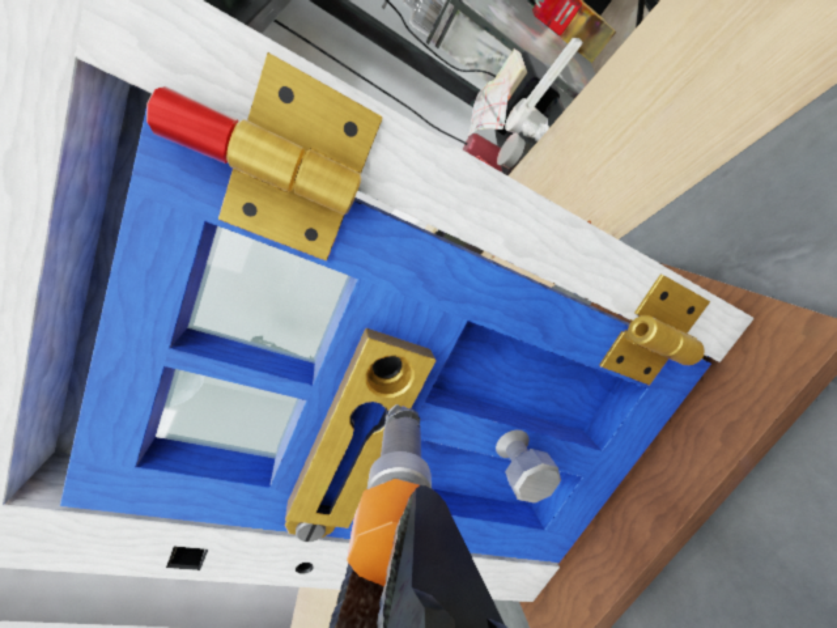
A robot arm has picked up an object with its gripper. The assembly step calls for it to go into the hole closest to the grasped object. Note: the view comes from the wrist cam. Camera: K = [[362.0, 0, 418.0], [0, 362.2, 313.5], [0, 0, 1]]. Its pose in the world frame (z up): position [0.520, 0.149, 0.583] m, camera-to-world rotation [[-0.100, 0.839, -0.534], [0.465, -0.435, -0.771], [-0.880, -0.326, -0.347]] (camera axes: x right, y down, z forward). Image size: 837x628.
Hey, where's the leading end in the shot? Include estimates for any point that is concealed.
(403, 408)

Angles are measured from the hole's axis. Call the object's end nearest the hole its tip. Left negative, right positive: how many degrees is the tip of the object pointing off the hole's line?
11°

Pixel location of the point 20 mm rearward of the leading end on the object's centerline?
(401, 446)

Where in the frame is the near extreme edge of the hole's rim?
(384, 357)

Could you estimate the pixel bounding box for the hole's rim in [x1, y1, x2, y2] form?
[367, 356, 411, 395]

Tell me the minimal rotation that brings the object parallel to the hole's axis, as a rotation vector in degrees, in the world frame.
[-7, 9, 3]

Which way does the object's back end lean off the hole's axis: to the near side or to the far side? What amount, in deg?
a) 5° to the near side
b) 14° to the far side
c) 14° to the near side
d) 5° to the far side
a

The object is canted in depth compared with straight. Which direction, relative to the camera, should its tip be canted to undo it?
Toward the camera

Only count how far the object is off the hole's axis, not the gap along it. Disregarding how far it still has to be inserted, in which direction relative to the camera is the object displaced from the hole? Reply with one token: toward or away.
away

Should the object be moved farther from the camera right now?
No

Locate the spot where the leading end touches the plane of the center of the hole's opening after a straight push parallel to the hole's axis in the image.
(395, 380)

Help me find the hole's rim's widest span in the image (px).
45 px

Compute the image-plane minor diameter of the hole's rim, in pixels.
37 px

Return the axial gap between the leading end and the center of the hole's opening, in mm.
18.4 mm

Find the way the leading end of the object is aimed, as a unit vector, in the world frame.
[-0.79, -0.58, -0.20]

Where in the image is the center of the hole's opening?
(390, 376)

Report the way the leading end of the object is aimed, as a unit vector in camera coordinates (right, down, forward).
[-0.01, -0.34, 0.94]
